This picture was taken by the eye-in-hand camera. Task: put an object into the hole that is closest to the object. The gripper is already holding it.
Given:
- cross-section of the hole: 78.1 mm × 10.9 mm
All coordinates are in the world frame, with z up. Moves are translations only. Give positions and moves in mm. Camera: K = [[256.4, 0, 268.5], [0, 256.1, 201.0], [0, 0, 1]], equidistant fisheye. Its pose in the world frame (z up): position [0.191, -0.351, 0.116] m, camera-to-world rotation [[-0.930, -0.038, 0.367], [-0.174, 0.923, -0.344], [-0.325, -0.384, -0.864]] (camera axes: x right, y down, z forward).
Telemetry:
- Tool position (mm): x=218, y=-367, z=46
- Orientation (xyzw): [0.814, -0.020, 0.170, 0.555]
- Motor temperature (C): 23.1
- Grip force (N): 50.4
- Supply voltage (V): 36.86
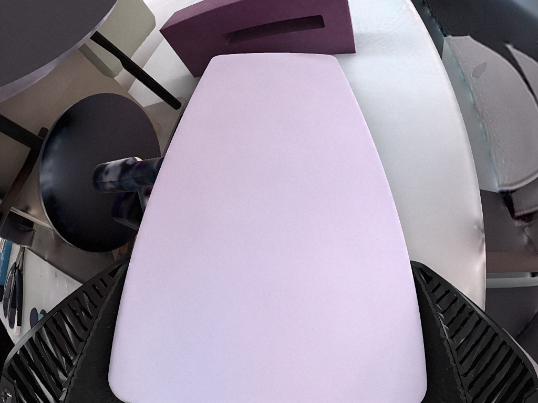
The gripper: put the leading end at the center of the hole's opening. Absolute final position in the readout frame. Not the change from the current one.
x=226, y=-402, z=49
